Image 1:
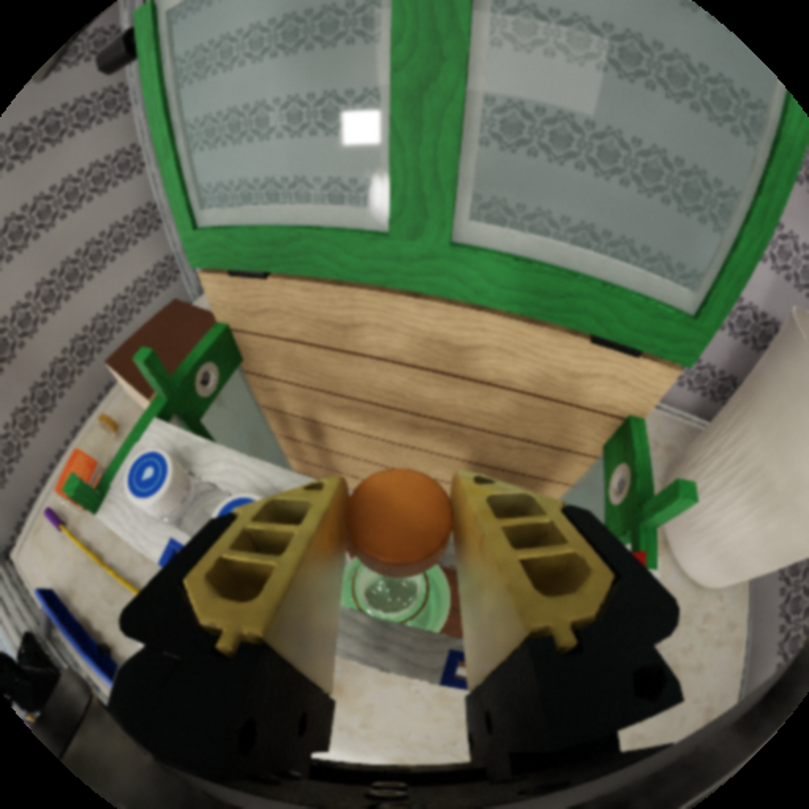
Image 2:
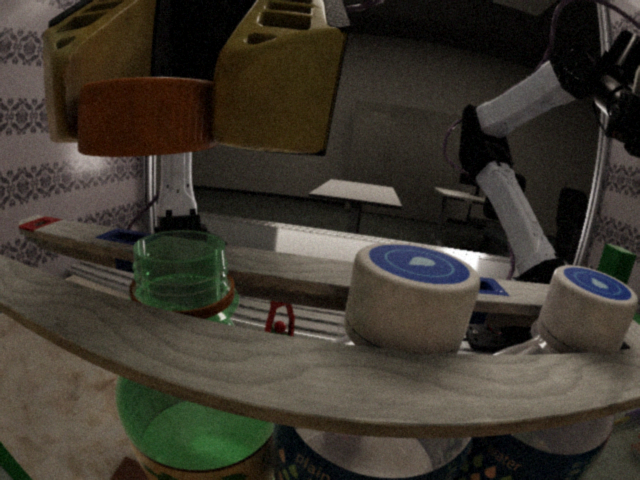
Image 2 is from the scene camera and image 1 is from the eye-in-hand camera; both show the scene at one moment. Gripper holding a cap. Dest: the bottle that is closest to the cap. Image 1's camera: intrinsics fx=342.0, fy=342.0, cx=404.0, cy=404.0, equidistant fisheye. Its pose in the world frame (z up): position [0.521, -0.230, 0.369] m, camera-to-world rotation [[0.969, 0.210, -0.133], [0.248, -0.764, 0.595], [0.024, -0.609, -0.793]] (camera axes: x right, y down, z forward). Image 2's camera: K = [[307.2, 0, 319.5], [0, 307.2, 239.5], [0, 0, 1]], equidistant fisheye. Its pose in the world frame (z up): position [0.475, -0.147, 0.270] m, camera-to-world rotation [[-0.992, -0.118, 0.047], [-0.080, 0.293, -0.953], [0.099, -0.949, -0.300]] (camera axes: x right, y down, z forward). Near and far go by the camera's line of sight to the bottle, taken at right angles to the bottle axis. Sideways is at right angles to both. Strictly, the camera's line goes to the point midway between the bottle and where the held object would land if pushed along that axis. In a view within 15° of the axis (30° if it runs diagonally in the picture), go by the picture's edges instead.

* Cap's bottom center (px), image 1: [399, 530]
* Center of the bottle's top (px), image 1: [389, 583]
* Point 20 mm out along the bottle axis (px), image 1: [388, 575]
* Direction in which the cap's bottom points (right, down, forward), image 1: [0.00, 0.70, 0.71]
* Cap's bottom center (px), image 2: [148, 143]
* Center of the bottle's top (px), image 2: [179, 243]
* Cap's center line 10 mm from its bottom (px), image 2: [150, 95]
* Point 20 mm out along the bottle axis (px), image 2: [178, 166]
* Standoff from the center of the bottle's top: 25.8 mm
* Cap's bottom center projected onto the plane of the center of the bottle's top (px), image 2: [152, 262]
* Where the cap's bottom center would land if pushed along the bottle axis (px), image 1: [398, 549]

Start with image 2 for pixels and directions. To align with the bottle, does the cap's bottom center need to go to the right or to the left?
Right

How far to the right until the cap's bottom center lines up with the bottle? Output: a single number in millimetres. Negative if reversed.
7.1

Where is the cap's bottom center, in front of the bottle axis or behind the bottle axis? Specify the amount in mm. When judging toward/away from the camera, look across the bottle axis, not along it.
11.3 mm in front

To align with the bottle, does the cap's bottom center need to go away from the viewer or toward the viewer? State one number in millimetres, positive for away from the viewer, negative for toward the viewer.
11.3

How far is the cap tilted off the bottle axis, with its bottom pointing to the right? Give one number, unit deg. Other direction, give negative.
1

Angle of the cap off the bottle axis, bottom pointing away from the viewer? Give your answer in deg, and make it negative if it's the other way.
7

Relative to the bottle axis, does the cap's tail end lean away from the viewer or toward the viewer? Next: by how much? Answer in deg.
7 degrees toward

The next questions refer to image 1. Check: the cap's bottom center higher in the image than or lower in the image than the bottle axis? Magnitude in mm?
13.0 mm higher

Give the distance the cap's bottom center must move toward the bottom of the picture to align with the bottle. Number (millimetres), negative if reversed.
13.0
